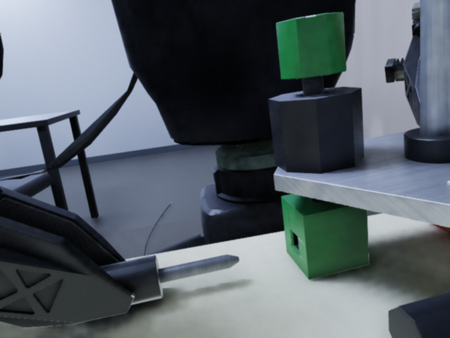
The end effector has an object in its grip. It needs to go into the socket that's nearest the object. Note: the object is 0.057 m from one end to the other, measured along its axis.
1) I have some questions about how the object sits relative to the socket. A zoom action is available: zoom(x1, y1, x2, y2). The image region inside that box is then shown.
zoom(170, 148, 360, 338)
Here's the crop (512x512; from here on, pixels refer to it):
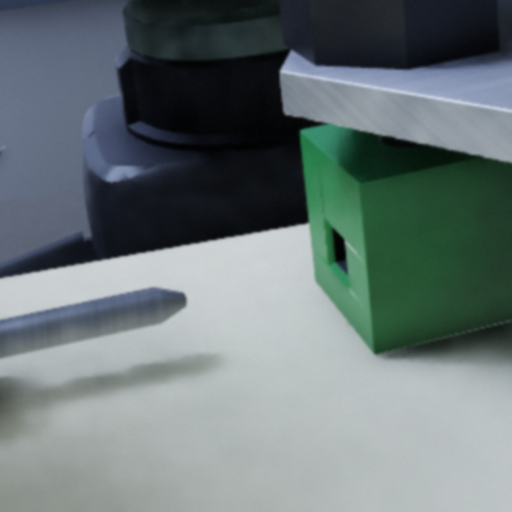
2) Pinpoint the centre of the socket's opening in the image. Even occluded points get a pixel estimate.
(338, 253)
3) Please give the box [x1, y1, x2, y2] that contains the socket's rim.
[328, 224, 348, 283]
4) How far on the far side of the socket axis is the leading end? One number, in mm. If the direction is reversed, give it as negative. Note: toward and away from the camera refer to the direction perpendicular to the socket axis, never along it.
0
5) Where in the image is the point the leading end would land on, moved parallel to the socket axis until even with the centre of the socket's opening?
(341, 264)
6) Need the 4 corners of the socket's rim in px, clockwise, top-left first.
(328, 224), (344, 241), (348, 283), (332, 264)
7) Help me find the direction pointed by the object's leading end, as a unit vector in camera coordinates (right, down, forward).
[0.97, -0.17, 0.14]
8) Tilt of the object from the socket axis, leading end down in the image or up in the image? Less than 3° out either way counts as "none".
none
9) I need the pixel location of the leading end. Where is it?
(186, 299)
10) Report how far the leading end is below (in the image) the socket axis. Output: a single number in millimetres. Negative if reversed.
2
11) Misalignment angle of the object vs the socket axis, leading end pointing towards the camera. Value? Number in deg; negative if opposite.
0
